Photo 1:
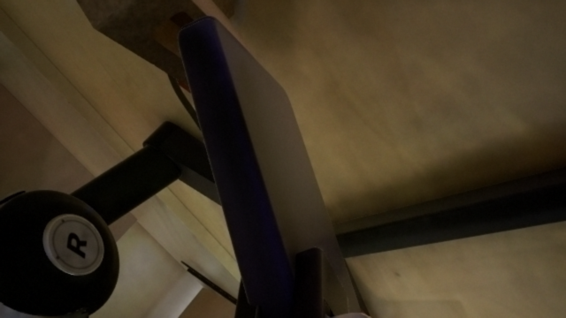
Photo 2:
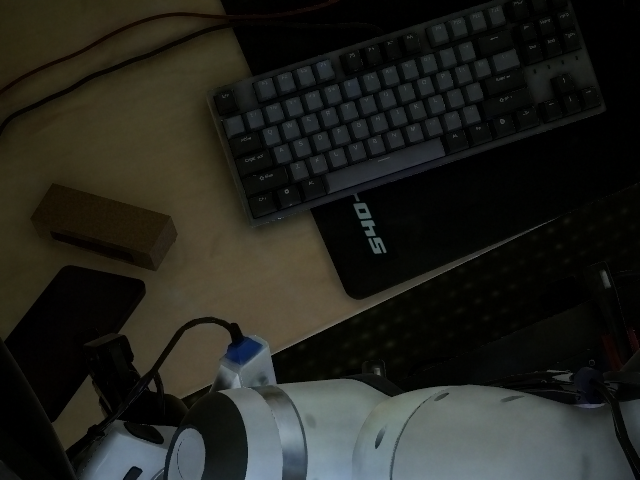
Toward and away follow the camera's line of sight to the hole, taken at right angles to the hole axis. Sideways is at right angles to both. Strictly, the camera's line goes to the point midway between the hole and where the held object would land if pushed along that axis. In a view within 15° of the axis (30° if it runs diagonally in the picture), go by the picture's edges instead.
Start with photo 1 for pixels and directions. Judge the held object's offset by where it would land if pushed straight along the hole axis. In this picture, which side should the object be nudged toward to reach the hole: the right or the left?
It should be nudged toward the left.

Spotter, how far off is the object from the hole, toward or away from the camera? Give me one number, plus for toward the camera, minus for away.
+23.5 mm

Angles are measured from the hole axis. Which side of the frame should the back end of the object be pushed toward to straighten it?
Right

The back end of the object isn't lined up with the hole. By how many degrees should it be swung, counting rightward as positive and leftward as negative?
+16°

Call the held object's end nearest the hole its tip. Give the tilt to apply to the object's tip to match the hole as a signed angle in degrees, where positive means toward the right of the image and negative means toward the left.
-16°
